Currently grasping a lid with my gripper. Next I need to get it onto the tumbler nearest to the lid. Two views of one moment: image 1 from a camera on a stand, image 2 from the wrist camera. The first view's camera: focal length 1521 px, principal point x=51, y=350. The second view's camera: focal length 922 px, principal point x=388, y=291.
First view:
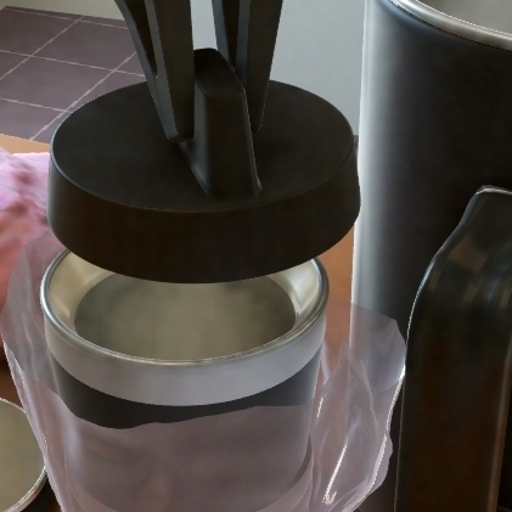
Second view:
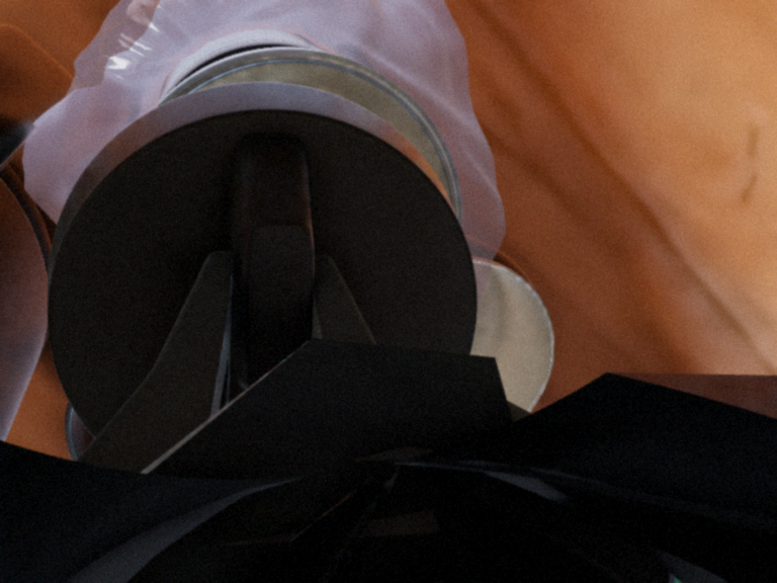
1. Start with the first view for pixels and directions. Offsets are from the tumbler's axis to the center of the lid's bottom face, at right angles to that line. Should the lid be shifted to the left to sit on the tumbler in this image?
Yes

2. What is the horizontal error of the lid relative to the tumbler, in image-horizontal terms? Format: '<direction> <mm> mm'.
right 5.0 mm

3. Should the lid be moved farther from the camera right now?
No

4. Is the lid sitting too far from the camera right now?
Yes

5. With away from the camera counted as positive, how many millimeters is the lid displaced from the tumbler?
7.8 mm
